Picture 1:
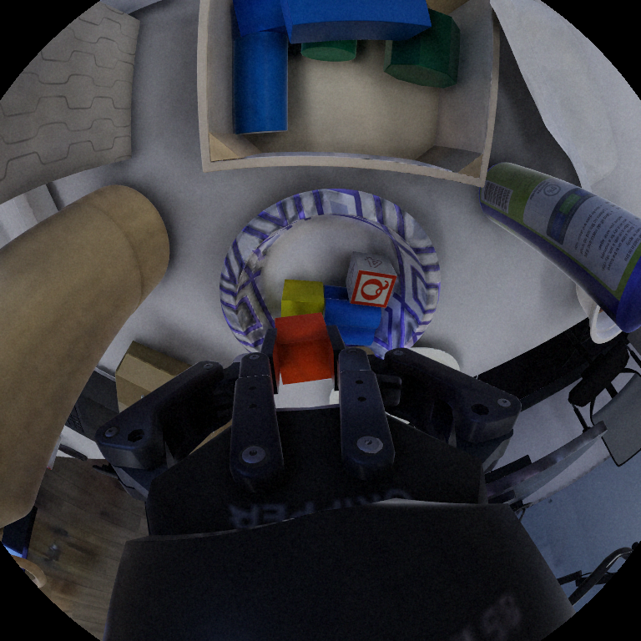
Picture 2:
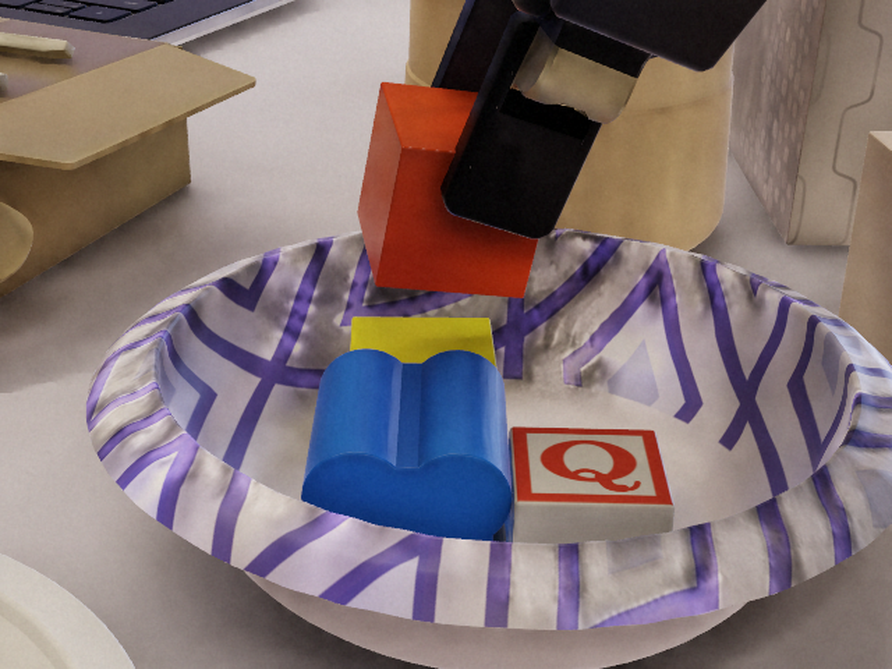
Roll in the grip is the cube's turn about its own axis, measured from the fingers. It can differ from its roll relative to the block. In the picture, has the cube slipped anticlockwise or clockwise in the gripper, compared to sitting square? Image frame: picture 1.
anticlockwise
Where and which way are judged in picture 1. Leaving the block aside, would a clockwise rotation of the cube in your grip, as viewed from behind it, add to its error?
No
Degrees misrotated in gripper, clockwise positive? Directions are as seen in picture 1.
-2°
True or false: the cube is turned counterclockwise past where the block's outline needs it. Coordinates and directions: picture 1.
True
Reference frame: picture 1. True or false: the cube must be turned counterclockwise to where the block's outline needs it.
False
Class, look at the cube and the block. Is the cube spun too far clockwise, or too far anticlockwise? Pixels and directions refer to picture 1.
anticlockwise
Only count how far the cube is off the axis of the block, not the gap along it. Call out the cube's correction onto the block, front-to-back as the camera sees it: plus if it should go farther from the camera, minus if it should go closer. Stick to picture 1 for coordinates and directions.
+2.7 mm
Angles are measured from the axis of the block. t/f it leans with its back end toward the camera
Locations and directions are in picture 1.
true
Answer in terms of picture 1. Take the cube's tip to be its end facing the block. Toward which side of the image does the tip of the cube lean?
Left
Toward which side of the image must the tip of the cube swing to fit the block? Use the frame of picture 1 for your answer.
Right
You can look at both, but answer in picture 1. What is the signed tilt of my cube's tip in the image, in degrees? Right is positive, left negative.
-6°
